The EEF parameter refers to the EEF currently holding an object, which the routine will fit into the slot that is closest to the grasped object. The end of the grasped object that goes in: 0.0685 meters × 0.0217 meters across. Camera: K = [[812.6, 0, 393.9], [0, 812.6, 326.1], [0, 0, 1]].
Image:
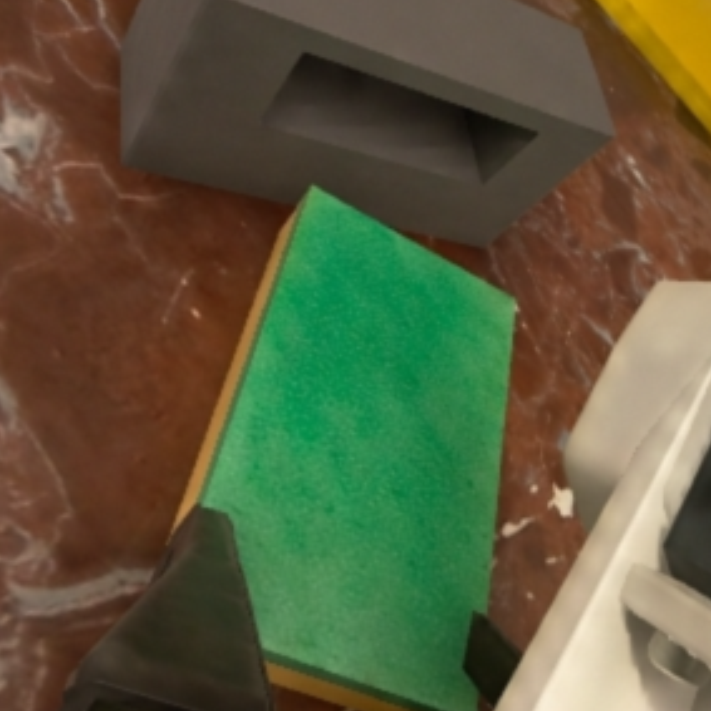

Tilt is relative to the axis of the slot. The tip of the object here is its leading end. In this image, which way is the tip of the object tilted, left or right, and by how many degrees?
Right, 16 degrees
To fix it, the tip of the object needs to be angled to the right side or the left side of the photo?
It needs to be angled to the left side.
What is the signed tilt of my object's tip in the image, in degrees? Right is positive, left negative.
16°
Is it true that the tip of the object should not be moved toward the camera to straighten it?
No
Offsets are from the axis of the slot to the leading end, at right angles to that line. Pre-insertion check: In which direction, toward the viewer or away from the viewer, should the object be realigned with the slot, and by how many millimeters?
Toward the viewer, 32.7 mm
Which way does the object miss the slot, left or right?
left
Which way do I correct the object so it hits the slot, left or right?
right
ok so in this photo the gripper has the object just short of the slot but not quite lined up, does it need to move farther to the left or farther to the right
farther to the right
